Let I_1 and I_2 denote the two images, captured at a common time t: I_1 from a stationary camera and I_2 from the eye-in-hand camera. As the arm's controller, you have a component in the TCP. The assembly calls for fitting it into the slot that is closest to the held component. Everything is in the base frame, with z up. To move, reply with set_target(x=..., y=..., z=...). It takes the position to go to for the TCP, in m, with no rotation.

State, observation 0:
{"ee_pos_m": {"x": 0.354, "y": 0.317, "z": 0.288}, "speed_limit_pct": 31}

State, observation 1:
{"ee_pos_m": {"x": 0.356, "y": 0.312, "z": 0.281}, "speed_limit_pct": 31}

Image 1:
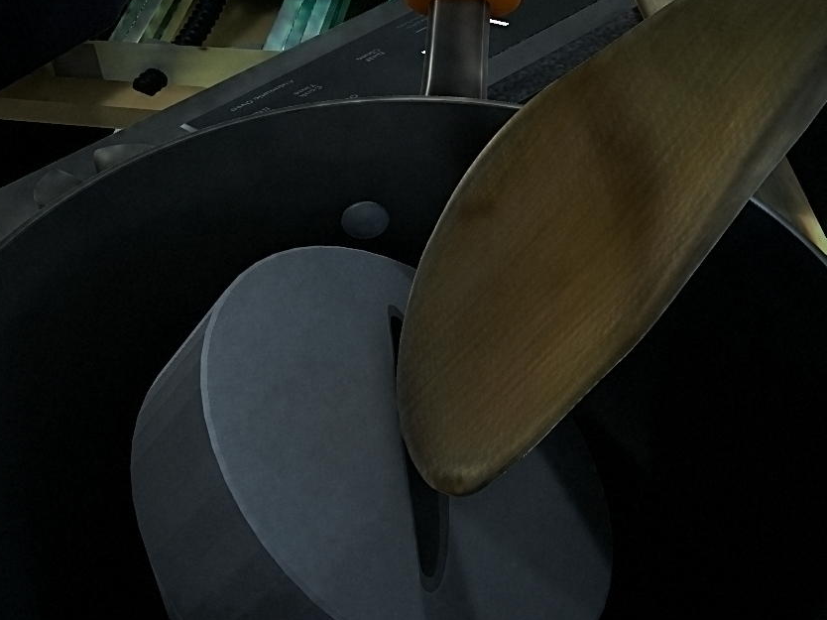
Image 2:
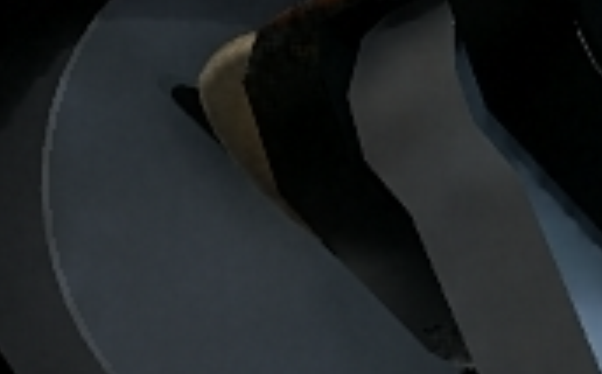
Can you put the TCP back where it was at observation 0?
set_target(x=0.354, y=0.317, z=0.288)
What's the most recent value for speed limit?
31%
